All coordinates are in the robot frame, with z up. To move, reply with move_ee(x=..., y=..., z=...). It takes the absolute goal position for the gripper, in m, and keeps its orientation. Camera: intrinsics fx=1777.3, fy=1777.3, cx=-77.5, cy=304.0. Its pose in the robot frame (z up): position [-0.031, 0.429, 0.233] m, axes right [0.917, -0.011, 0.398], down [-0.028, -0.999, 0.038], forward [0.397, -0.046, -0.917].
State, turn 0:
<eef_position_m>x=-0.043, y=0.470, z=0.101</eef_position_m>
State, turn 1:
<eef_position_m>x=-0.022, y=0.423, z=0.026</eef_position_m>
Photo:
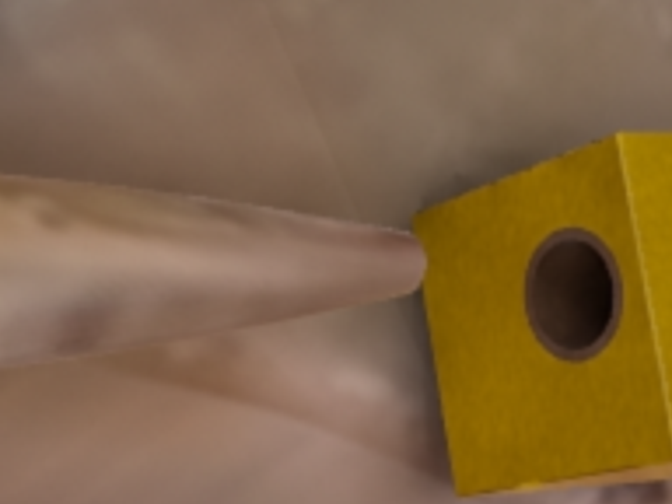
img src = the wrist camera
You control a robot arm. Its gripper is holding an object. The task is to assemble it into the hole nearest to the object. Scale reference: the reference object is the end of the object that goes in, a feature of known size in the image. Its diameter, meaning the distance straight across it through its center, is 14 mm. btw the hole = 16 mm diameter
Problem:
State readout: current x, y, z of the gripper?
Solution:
x=-0.022, y=0.423, z=0.026
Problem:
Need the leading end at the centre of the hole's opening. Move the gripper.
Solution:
move_ee(x=0.005, y=0.418, z=0.026)
